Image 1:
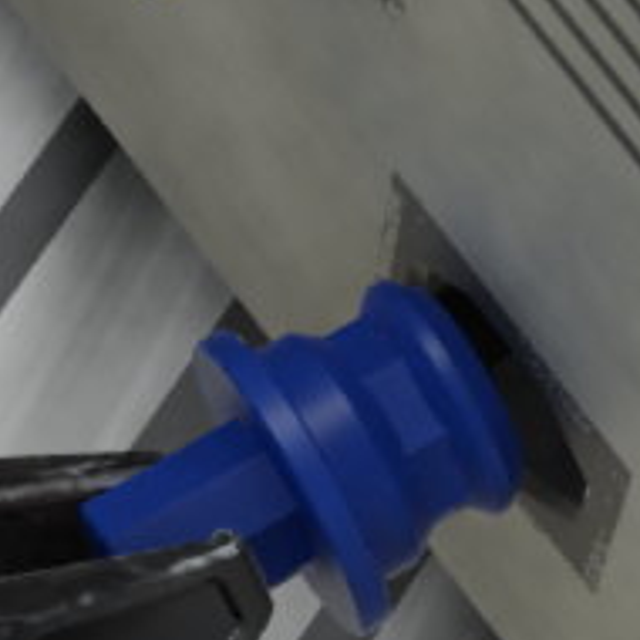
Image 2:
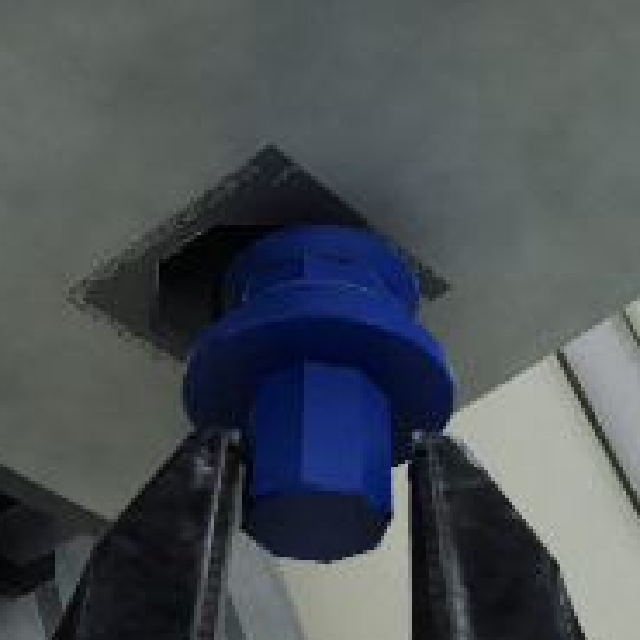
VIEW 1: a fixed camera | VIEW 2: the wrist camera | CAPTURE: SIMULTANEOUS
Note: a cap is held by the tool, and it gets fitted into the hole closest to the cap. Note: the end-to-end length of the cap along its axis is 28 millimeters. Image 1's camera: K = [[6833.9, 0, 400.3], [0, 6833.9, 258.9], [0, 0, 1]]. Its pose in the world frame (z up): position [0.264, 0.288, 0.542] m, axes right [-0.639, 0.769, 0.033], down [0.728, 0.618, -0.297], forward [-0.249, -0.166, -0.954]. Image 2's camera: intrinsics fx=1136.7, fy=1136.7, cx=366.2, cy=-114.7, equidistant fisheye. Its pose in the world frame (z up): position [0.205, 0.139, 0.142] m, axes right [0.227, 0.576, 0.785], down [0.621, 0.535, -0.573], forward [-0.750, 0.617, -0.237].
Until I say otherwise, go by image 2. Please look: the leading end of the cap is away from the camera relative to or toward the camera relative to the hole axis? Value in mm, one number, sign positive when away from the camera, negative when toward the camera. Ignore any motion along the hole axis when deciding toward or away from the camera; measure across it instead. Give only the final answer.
-5.1
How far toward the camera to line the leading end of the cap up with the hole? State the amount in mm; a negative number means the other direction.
-5.1
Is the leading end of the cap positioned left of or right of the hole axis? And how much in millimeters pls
6.9 mm right
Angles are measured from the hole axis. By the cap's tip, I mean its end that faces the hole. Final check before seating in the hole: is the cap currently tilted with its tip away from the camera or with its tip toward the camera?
It is tilted with its tip 1.9° away from the camera.
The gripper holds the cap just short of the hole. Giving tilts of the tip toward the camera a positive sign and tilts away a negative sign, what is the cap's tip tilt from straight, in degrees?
-1.9°
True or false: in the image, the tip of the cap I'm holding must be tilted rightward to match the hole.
False
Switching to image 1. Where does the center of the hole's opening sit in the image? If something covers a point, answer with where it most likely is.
[496, 392]
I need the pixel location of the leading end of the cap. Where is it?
[470, 380]
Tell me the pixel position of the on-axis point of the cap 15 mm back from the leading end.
[281, 487]
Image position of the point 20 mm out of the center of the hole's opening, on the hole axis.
[265, 549]
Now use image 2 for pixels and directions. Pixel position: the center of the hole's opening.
[251, 298]
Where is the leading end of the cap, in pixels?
[320, 281]
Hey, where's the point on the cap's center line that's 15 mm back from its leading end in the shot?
[318, 402]
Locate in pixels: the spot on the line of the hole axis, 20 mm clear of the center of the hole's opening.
[264, 461]
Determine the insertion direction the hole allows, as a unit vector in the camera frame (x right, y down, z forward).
[-0.13, -0.44, 0.89]
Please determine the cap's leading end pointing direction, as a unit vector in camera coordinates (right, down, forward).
[-0.02, -0.41, 0.91]
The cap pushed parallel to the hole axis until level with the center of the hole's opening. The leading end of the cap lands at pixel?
[317, 256]
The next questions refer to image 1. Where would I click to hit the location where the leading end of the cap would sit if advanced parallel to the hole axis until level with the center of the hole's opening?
[508, 353]
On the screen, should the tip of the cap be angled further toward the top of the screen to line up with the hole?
Yes
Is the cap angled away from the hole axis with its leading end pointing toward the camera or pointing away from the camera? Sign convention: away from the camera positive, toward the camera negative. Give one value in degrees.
-5.1
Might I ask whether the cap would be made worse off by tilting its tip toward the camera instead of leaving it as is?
Yes
